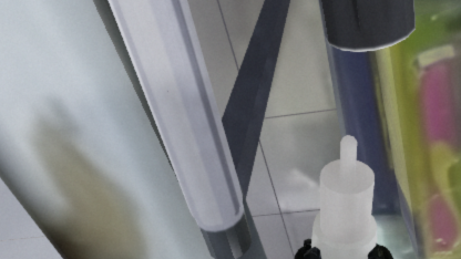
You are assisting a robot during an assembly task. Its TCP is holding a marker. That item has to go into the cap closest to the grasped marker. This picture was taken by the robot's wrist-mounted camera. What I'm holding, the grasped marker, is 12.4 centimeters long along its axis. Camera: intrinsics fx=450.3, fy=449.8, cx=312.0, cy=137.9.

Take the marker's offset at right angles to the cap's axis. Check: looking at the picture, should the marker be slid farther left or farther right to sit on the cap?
Farther right
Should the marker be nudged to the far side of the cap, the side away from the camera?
Yes
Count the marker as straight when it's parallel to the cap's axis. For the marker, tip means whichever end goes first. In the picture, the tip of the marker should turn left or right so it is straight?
left
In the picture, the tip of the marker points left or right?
right
